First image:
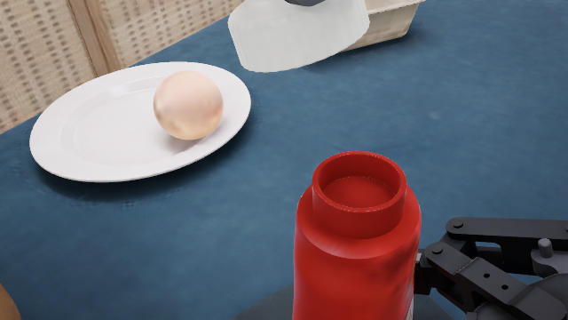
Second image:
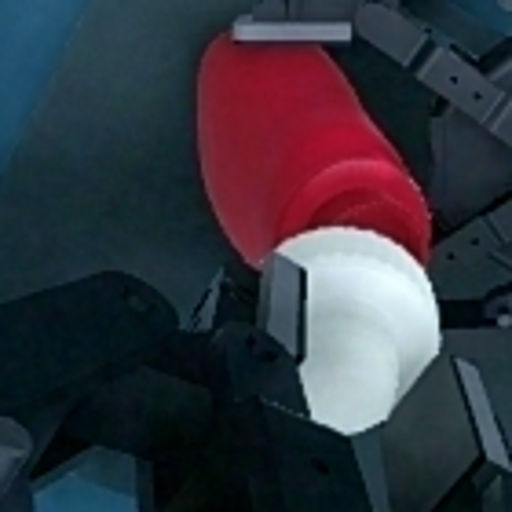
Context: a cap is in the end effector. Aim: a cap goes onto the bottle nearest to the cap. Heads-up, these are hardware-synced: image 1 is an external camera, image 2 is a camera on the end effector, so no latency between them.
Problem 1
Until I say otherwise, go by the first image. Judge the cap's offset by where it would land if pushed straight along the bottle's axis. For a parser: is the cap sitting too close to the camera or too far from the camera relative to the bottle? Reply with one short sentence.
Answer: It is too far from the camera.
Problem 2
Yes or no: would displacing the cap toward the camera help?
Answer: Yes
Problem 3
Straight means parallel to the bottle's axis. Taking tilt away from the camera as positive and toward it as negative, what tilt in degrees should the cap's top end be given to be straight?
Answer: -5°
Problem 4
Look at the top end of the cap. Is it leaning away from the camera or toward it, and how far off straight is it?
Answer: Away from the camera, 5 degrees
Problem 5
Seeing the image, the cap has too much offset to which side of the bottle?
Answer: The left
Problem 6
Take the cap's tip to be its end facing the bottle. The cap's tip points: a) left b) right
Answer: b
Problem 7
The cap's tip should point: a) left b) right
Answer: a
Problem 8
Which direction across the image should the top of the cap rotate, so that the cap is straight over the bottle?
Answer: Right
